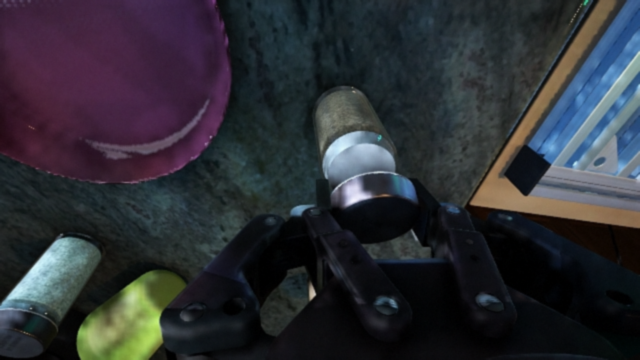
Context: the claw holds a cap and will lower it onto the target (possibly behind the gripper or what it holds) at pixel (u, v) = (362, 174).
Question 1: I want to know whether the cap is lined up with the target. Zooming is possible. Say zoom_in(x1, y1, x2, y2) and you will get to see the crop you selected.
zoom_in(290, 110, 450, 270)
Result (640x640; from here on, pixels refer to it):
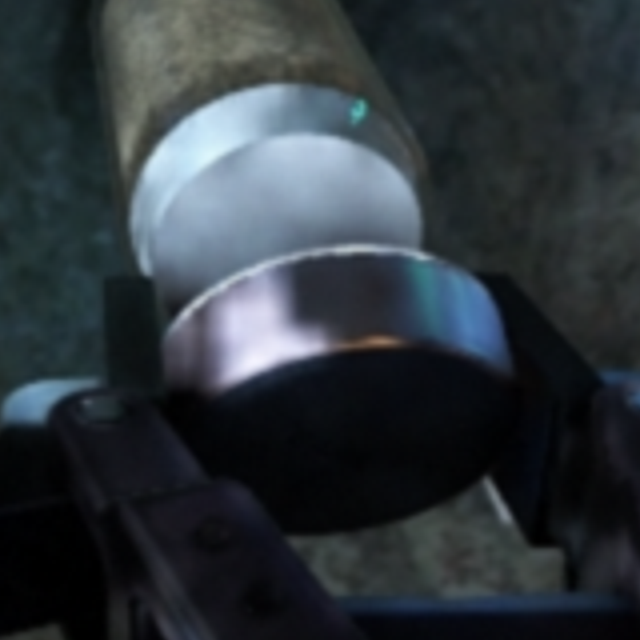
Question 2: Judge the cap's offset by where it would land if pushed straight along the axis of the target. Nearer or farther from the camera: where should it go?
nearer
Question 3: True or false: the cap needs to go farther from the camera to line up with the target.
False
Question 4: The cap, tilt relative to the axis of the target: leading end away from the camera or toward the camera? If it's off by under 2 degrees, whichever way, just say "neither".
toward
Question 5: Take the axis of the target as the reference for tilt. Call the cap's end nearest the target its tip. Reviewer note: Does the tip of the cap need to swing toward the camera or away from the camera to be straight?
The tip needs to swing 12.9° away from the camera.
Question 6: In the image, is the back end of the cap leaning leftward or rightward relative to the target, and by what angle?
Leftward, 4.5°
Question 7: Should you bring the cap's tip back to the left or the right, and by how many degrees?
The left, 4.5°
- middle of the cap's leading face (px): [324, 358]
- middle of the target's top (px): [288, 258]
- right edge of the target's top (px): [437, 210]
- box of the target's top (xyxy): [139, 127, 436, 372]
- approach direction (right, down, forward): [-0.07, -0.59, 0.81]
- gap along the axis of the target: 11.3 mm
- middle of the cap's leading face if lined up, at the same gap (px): [305, 310]
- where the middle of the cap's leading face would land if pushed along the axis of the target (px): [307, 305]
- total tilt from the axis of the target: 13.6 degrees
